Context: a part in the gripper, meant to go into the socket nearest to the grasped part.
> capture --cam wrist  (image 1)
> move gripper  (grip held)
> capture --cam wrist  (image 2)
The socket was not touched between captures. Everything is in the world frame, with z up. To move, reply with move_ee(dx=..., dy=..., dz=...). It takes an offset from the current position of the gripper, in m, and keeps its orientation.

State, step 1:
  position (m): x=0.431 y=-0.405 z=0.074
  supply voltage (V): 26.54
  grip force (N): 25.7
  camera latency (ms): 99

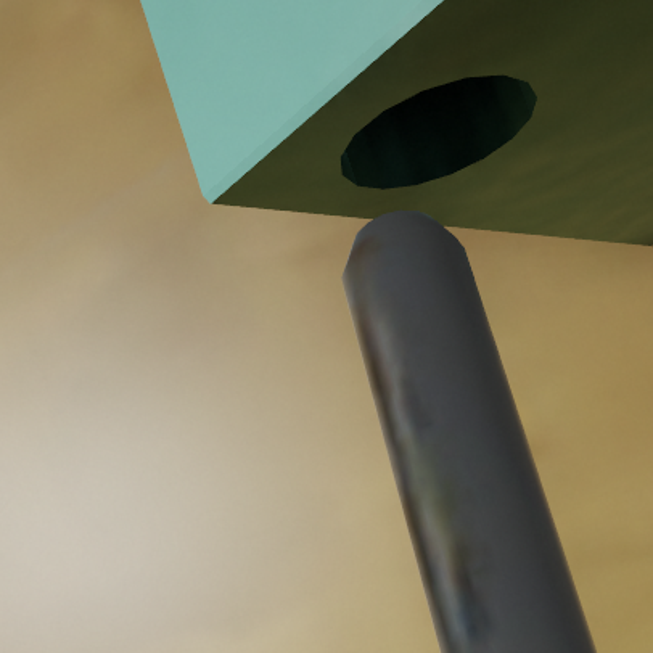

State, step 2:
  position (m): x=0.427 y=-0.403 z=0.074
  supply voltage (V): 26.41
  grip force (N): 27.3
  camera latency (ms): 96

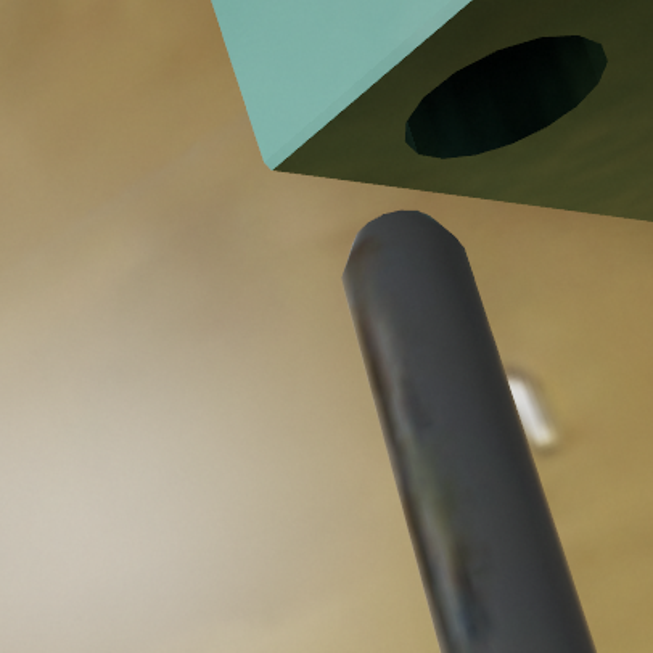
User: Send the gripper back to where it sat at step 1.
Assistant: move_ee(dx=0.004, dy=-0.002, dz=0.000)

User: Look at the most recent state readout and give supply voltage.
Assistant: 26.41 V
